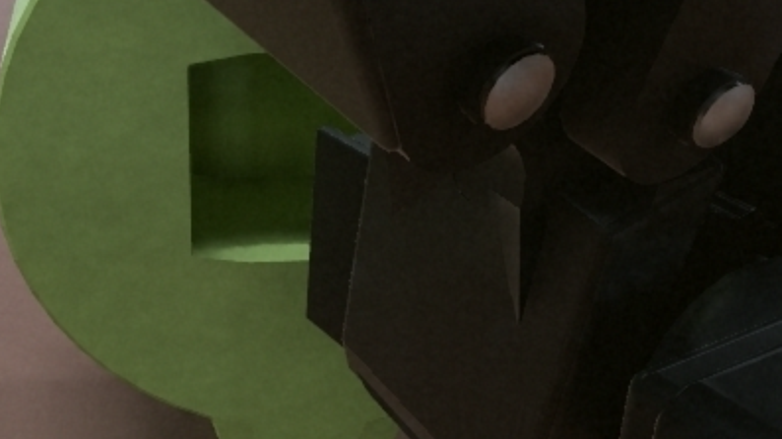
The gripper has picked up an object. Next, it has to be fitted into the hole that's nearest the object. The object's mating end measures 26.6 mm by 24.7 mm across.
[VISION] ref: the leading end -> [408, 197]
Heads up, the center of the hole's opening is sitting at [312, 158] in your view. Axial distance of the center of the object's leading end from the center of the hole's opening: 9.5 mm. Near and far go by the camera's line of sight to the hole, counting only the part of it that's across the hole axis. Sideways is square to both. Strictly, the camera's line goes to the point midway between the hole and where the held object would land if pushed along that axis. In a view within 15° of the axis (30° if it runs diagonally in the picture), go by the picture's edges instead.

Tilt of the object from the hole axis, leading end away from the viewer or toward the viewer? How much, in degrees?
16° toward

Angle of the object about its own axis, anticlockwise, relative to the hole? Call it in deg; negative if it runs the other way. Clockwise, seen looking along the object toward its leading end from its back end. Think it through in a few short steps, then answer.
Across its leading end, its midline runs from [400, 286] to [417, 101]
Matched to the hole, that would run from [401, 286] to [416, 101]
So it's rolled about 1° clockwise
Final answer: -1

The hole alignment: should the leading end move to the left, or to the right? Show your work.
Leading end at [408, 197], hole at [312, 158]
Gap along the axis ≈ 9.5 mm
Pushed straight in, it lands at [387, 163]
Its miss has a component of 64.1 px to the right
Scale that way ≈ 8.66 px/mm
Offset = 64.1 / 8.66 = 7.4 mm
Final answer: Left

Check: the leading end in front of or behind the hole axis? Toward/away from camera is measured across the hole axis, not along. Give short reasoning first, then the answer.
Leading end at [408, 197], hole at [312, 158]
Gap along the axis ≈ 9.5 mm
Pushed straight in, it lands at [387, 163]
Its miss has a component of 37.1 px away from the viewer
Scale that way ≈ 7.74 px/mm
Offset = 37.1 / 7.74 = 4.8 mm
Final answer: Behind

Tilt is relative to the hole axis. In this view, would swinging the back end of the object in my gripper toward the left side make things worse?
No

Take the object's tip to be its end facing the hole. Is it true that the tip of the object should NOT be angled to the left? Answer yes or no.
yes

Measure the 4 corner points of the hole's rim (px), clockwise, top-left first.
[187, 56], [442, 44], [430, 256], [191, 264]

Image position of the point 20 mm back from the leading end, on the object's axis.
[554, 284]
